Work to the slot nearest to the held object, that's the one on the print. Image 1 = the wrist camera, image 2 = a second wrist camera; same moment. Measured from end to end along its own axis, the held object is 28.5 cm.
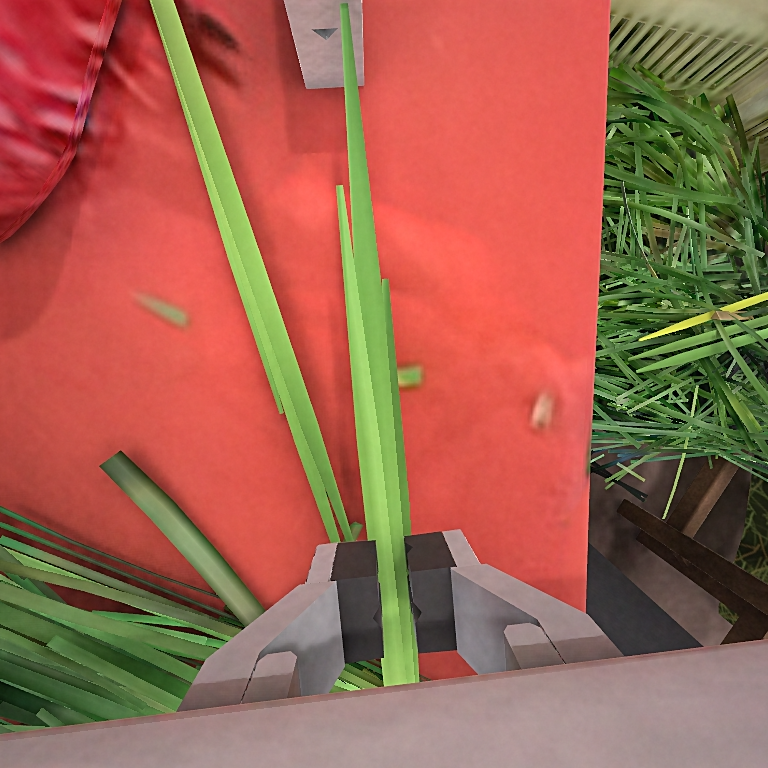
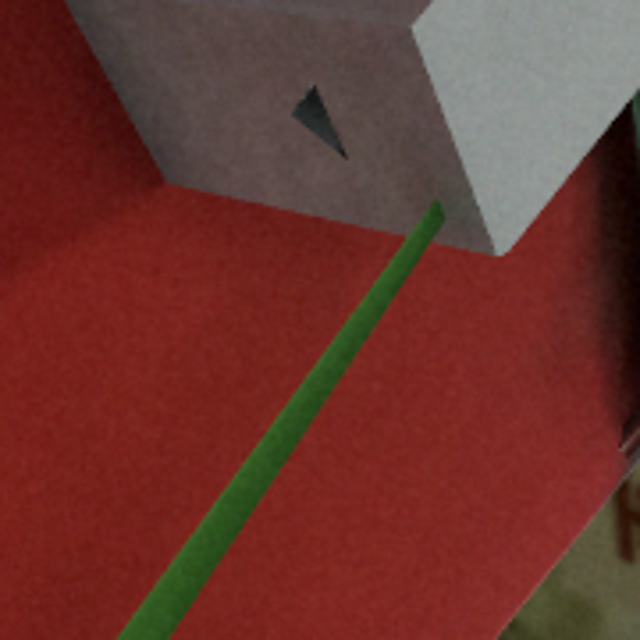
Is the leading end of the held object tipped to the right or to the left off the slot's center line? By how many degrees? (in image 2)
3° left
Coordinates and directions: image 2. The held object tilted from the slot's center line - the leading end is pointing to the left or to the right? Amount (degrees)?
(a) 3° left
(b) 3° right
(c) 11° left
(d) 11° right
a
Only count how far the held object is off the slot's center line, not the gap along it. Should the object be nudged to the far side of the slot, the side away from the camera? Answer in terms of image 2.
Yes
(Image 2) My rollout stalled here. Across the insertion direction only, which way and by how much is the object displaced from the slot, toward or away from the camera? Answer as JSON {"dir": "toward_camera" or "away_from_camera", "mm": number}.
{"dir": "toward_camera", "mm": 1.4}
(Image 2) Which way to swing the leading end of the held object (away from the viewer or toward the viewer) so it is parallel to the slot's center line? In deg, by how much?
3° toward
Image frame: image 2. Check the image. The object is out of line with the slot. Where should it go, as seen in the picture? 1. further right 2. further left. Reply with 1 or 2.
2
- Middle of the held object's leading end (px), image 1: [344, 4]
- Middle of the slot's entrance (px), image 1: [325, 34]
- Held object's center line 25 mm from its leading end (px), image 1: [353, 114]
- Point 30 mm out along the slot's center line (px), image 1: [337, 160]
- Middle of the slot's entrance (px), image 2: [310, 118]
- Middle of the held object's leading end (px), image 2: [438, 207]
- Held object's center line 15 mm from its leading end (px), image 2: [296, 410]
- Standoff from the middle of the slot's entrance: 0.5 mm
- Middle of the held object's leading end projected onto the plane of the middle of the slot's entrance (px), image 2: [443, 201]
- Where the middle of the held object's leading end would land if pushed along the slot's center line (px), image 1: [343, 2]
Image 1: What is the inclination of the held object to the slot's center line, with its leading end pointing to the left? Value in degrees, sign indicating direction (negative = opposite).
0
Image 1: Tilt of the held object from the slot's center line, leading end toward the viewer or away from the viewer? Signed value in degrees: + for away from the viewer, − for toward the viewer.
5
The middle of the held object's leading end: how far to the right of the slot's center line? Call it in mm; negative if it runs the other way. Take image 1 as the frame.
5.1
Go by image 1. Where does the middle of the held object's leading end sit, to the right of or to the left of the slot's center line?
Right
